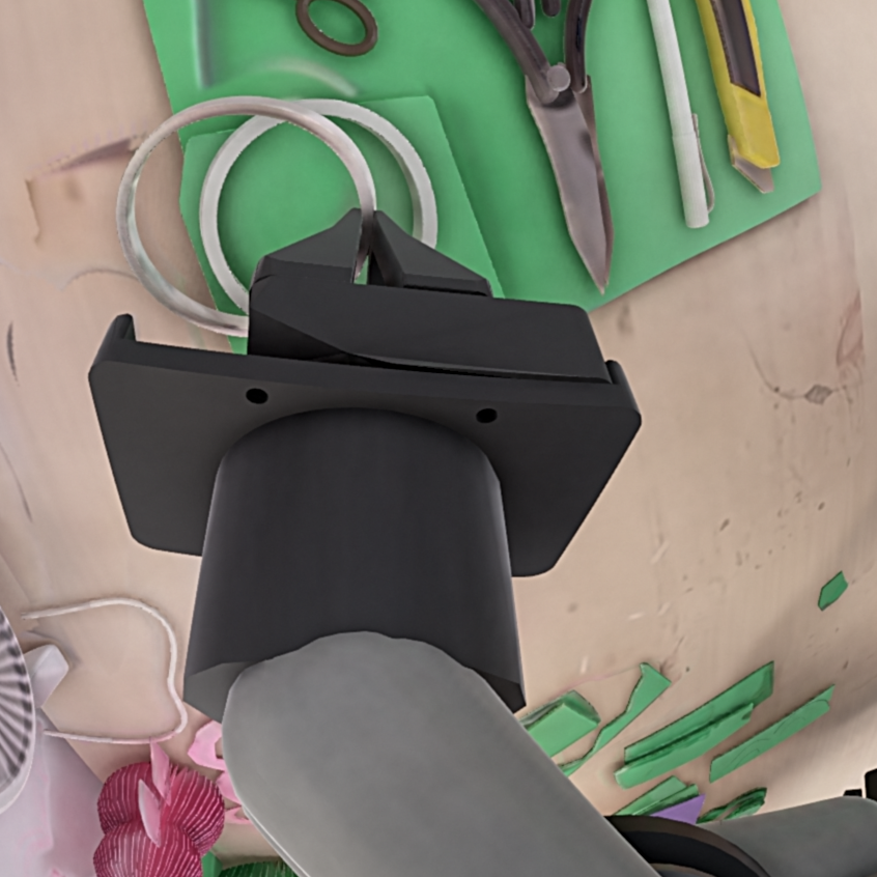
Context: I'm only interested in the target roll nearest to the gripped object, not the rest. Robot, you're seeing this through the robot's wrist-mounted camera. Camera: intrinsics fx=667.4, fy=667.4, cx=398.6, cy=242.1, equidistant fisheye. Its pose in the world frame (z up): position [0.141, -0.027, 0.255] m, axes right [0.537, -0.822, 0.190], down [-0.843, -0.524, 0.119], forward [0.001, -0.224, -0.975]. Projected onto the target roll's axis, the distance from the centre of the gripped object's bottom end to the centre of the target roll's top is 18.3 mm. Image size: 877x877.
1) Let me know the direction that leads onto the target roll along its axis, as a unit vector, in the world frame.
[0.00, 0.00, -1.00]
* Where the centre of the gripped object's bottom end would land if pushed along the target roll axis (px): (247,211)
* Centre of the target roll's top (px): (322,221)
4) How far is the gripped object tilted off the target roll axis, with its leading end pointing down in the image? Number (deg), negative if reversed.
-18
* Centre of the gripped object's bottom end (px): (245,215)
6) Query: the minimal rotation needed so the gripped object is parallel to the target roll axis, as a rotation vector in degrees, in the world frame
[-2, 20, 0]
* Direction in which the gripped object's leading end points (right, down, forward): [-0.02, -0.42, 0.91]
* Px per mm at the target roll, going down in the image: 2.8
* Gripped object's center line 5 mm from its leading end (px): (242,221)
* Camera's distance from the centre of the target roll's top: 23.8 cm
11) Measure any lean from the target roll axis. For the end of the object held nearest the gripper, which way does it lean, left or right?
left
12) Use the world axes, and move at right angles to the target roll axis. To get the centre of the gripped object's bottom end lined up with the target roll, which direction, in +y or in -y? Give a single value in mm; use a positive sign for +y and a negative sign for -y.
-25
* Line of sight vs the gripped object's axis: 25°
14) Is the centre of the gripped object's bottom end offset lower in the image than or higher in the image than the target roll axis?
Higher
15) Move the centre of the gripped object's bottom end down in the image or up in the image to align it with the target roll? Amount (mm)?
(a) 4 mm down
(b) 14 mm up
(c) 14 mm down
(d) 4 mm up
a
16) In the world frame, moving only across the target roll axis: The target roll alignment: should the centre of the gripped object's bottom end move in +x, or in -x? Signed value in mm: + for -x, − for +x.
-11
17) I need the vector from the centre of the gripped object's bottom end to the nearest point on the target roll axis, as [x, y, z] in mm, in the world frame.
[11.0, -24.5, 0.0]
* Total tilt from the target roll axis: 20°
